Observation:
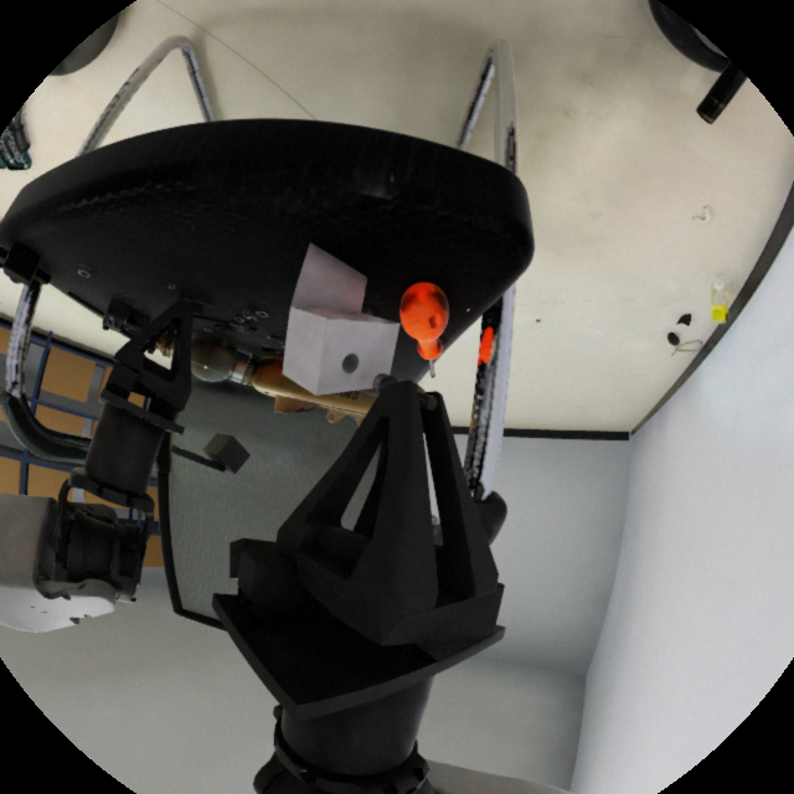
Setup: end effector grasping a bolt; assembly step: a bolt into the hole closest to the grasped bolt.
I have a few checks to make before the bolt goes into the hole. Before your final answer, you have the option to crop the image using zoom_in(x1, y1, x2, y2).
zoom_in(290, 320, 460, 490)
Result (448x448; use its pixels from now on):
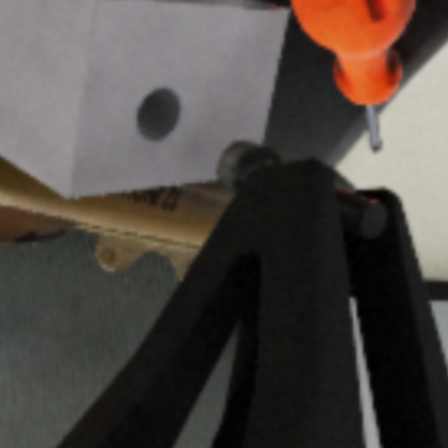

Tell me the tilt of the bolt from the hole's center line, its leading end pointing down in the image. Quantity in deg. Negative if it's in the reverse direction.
+3

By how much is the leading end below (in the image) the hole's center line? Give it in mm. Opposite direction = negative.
+2

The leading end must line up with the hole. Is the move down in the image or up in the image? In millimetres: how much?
Up, 2 mm

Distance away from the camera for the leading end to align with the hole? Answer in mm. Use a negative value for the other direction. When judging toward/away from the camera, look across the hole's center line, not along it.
-2

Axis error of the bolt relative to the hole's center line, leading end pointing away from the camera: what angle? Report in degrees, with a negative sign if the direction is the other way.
+11

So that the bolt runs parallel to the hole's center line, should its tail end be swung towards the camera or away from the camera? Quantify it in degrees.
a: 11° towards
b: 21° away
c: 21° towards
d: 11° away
d
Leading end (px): [238, 166]
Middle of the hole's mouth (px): [159, 114]
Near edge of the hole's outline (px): [140, 105]
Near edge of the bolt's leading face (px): [217, 157]
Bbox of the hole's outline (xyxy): [136, 87, 180, 141]
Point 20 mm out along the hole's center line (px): [233, 148]
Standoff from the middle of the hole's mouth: 21 mm
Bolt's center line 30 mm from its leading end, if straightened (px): [376, 233]
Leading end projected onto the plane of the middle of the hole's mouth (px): [159, 129]
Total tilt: 11°
